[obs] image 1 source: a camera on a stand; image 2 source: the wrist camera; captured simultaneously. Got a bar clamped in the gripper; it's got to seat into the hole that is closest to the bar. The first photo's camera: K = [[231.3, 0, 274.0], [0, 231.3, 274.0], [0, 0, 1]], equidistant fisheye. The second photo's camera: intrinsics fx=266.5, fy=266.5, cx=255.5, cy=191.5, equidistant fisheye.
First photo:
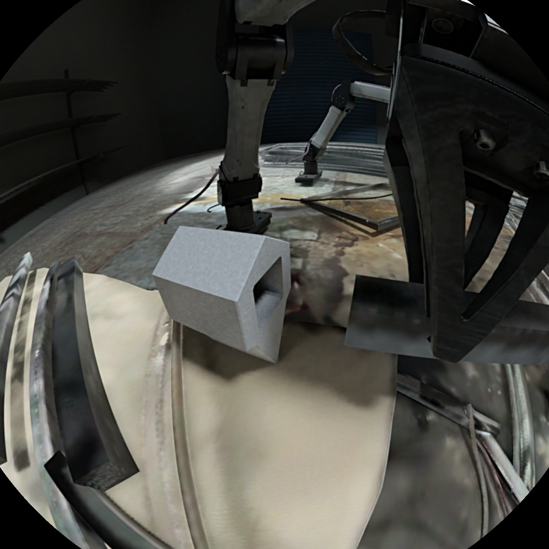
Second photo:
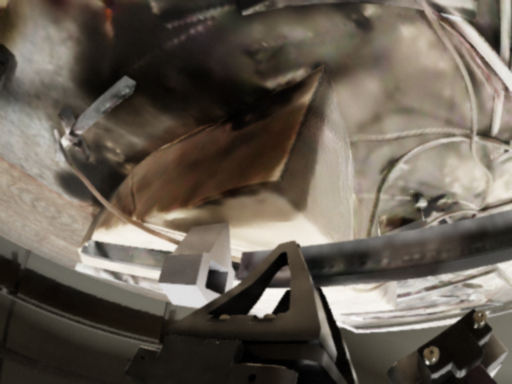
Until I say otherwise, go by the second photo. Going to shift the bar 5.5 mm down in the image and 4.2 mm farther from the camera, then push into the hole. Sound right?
No. Tilt the bar's back end 4° farther from the camera, pivoting on its leading end. Then make that move, and push it straight in.
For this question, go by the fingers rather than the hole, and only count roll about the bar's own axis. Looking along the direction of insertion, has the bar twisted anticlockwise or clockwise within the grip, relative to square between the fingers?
anticlockwise
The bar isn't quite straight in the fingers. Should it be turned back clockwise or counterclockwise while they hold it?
It should be turned back clockwise, 21 degrees.
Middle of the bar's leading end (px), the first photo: (350, 309)
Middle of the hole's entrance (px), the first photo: (270, 292)
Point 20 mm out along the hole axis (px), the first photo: (320, 305)
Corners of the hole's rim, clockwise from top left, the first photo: (281, 254), (283, 296), (259, 332), (252, 287)
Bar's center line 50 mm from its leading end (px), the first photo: (468, 326)
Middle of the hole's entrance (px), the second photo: (217, 278)
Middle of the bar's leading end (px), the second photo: (248, 270)
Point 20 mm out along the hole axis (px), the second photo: (239, 278)
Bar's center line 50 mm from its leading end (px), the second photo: (319, 266)
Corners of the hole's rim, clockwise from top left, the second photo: (210, 259), (228, 270), (224, 296), (204, 287)
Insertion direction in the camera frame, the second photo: [-0.86, 0.18, 0.48]
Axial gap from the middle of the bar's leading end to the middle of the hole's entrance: 30.5 mm
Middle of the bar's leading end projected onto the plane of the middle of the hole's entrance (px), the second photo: (213, 271)
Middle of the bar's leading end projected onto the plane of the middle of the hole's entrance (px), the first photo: (277, 292)
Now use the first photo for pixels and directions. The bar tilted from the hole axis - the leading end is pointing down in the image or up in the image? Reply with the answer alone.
Down
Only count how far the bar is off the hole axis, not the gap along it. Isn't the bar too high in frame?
Yes
